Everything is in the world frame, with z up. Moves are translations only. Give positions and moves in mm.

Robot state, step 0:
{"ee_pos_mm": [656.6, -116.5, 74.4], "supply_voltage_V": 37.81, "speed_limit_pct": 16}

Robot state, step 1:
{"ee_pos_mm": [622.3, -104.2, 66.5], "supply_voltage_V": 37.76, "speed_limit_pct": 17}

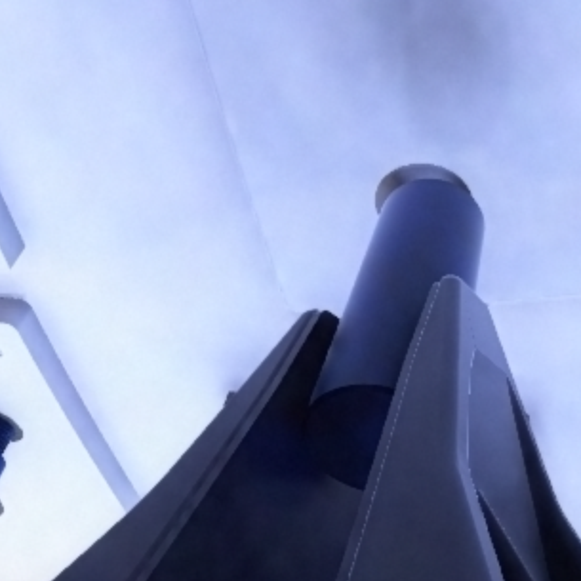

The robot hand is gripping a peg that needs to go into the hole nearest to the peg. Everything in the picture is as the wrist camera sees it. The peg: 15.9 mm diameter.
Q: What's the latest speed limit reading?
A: 17%
